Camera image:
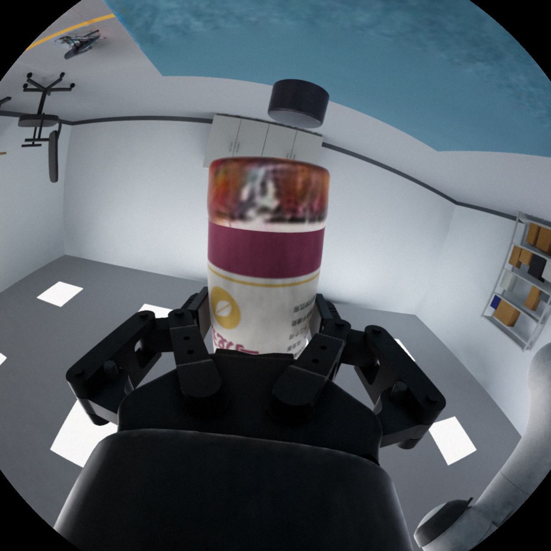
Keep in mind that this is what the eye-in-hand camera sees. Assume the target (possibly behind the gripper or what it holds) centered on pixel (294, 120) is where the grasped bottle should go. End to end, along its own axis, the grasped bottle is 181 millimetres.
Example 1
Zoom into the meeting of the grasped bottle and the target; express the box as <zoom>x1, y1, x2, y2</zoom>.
<zoom>120, 60, 430, 370</zoom>
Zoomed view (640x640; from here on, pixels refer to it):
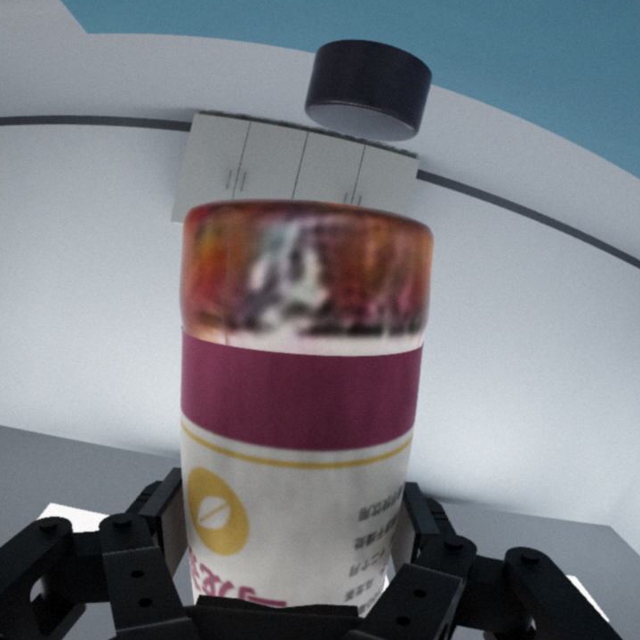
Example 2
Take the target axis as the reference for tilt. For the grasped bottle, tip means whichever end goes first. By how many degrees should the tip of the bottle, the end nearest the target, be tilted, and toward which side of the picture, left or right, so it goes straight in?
8.1° to the right
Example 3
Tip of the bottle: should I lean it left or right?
Right.
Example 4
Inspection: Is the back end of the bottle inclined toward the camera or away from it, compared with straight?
The back end is inclined 1.9° away from the camera.
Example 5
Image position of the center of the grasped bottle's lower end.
[309, 208]
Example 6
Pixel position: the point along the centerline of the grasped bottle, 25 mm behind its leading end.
[302, 303]
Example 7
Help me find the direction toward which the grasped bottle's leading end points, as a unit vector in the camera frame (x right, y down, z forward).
[0.08, -0.91, -0.40]
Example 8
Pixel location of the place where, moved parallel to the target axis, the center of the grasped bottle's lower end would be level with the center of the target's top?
[331, 116]
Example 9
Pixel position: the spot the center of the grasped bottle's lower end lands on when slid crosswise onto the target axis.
[338, 215]
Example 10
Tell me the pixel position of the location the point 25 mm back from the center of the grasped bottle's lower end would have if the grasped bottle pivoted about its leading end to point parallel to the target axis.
[289, 301]
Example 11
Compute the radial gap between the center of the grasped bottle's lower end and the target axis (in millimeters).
7.7 mm
